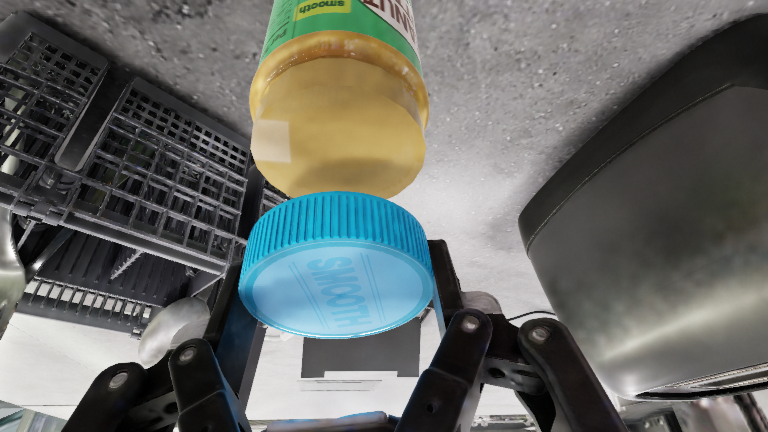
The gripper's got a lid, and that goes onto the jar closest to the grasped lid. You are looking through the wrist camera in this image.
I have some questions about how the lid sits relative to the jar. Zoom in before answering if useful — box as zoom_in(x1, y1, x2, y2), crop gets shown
zoom_in(100, 0, 500, 400)
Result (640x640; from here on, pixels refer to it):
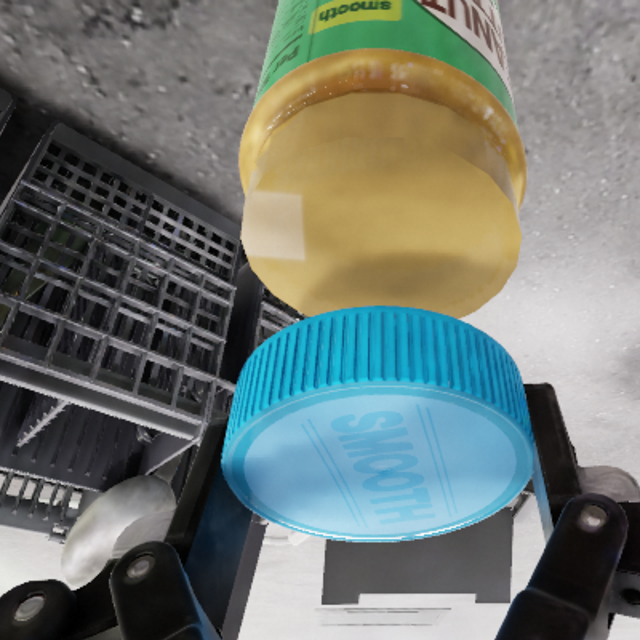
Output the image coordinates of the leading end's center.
[383, 405]
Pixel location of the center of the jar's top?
[384, 252]
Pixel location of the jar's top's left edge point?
[241, 246]
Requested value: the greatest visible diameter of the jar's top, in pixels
281 px
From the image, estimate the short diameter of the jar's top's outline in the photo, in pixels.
198 px
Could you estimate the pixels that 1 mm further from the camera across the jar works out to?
2.9
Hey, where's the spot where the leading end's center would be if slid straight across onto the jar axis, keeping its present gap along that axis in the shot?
[381, 341]
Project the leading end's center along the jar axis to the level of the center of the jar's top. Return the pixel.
[385, 323]
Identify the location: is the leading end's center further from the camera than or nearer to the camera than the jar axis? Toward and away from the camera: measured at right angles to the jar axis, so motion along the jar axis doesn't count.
further
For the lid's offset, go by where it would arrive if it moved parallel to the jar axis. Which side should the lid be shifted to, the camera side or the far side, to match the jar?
The camera side, 28.0 mm.
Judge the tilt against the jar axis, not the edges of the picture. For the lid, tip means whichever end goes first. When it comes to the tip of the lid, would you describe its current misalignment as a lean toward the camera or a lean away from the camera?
Away
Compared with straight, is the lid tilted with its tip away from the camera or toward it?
It's tilted with its tip away from the camera.
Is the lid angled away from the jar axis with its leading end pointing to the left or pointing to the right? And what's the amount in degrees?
left, 1°
